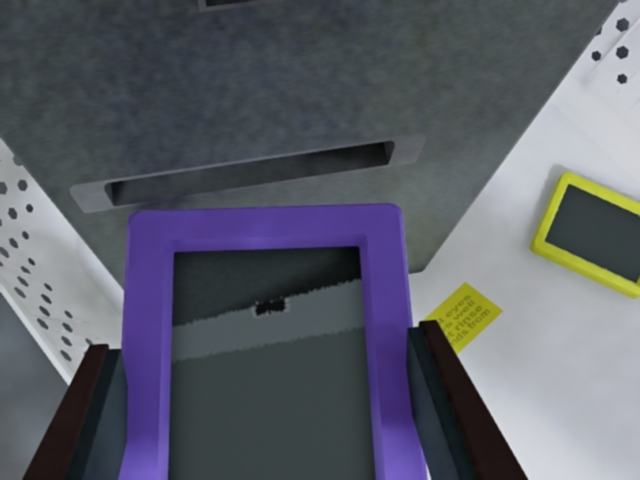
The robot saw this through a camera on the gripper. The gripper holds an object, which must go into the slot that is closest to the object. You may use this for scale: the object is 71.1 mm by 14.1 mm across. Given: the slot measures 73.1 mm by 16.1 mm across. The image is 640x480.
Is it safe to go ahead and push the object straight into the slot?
Not yet. Swing the object's back end 7.9° right and 5.2° to the far side, pivoting on its leading end. Move the object 1.6 mm left and 10.3 mm to the near side. Then guide it straight in.
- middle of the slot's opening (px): [253, 173]
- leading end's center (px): [266, 214]
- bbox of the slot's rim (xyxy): [100, 139, 397, 206]
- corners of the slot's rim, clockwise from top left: [100, 183], [397, 139], [388, 164], [113, 206]
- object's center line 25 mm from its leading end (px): [268, 304]
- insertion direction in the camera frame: [-0.18, -0.94, 0.28]
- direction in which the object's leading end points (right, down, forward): [-0.05, -0.93, 0.37]
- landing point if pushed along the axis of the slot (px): [261, 187]
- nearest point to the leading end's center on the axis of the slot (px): [257, 202]
